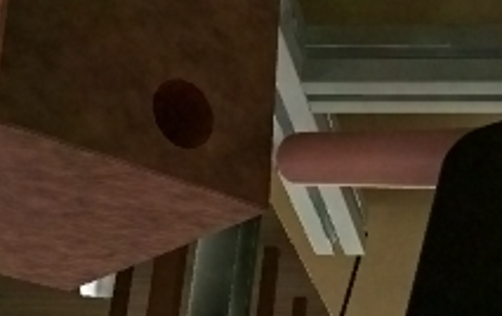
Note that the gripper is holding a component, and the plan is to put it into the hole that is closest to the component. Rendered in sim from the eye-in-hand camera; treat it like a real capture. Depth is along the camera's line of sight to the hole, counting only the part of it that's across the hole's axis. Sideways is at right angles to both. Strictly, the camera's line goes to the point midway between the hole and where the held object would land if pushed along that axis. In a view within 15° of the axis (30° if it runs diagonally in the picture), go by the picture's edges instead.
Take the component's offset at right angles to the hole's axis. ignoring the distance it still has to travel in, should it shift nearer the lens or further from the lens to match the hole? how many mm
nearer the lens, 5.4 mm

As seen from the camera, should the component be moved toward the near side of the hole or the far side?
near

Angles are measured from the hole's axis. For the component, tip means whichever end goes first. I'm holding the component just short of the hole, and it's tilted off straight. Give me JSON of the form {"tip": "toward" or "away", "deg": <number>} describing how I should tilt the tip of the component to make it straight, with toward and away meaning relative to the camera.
{"tip": "toward", "deg": 9}

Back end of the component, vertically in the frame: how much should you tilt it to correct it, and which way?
14°, up

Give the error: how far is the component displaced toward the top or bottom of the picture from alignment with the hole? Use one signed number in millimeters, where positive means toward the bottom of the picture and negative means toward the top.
+9.7 mm
